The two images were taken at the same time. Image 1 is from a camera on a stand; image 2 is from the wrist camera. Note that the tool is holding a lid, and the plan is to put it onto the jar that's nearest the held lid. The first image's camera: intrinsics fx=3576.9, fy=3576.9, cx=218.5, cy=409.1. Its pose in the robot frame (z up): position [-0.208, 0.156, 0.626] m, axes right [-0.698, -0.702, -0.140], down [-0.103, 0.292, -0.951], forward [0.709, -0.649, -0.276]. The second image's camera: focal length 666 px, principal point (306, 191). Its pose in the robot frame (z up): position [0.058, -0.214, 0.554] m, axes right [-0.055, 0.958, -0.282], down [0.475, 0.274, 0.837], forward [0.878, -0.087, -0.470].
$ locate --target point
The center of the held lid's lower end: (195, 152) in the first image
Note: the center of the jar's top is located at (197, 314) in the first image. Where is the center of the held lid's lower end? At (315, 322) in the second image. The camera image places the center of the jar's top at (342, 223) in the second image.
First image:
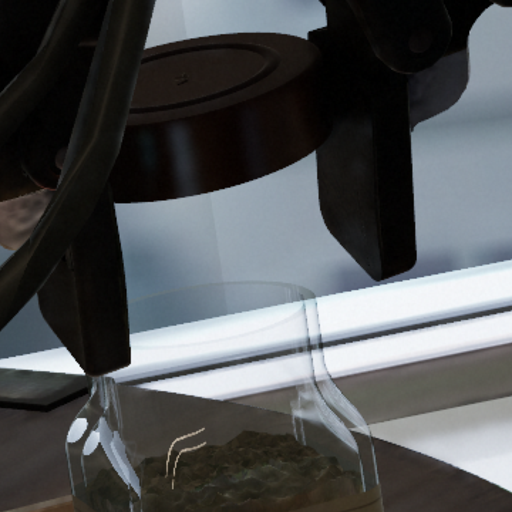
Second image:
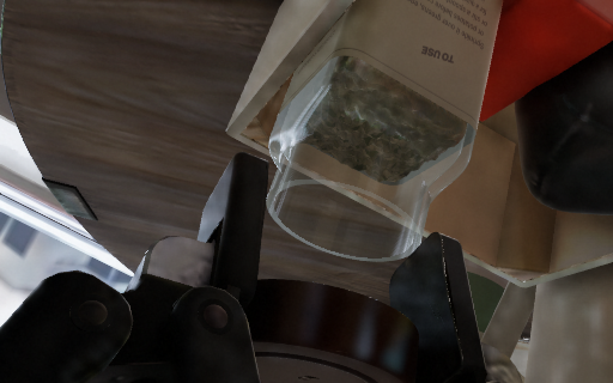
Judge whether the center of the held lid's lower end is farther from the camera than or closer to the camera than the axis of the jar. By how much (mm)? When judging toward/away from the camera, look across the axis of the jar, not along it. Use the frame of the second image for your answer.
5.8 mm closer
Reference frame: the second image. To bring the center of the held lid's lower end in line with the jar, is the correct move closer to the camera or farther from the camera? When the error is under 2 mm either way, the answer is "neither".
farther
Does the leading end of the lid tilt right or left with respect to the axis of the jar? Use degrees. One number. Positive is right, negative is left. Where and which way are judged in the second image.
-6
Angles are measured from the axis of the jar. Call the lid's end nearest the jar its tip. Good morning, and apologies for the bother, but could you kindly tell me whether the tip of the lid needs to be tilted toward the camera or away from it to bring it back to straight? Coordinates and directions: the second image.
Toward
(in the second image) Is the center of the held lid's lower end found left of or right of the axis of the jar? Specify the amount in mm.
0.4 mm right
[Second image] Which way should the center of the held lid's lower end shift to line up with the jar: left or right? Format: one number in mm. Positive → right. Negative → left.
-0.4
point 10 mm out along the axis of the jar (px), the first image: (188, 254)
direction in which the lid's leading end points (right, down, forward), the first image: [0.20, 0.91, 0.36]
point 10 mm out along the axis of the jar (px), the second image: (331, 260)
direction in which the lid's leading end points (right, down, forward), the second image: [0.17, -0.85, 0.50]
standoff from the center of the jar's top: 27.2 mm
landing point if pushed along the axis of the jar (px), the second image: (347, 213)
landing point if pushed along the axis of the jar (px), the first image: (219, 318)
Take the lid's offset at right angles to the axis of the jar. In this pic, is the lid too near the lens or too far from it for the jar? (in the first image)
Too near
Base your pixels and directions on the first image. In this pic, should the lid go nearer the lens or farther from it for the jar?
Farther
